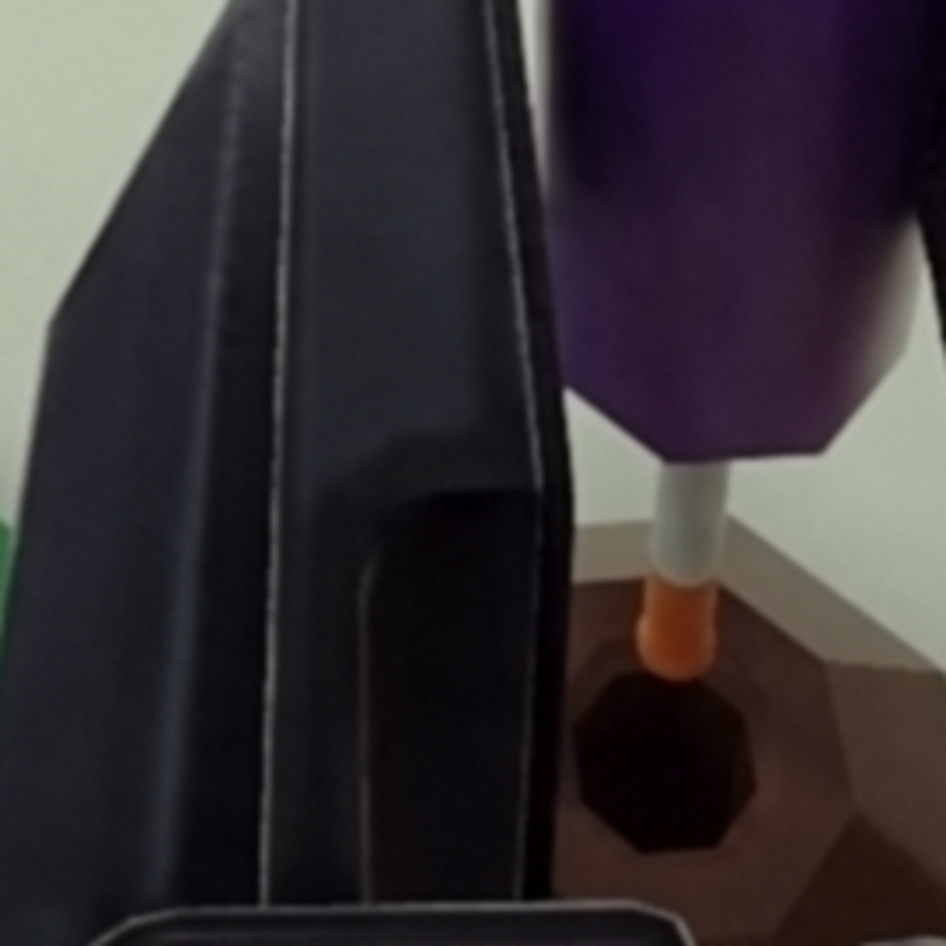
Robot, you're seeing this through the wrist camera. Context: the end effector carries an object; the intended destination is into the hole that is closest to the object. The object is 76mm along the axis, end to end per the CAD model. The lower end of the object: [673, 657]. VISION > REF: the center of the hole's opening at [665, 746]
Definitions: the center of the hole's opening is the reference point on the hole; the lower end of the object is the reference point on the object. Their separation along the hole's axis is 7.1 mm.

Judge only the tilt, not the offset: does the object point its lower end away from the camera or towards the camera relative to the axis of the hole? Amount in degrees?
Away, 1°

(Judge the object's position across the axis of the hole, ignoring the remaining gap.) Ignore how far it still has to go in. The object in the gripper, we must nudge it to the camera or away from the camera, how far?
To the camera, 1.9 mm.

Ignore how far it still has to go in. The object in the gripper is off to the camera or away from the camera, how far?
Away from the camera, 1.9 mm.

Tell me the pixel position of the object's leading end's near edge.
[669, 692]

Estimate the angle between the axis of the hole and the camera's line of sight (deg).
26°

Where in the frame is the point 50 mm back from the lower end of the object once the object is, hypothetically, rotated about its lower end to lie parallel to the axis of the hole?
[735, 107]

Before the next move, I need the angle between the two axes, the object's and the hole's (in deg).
1°
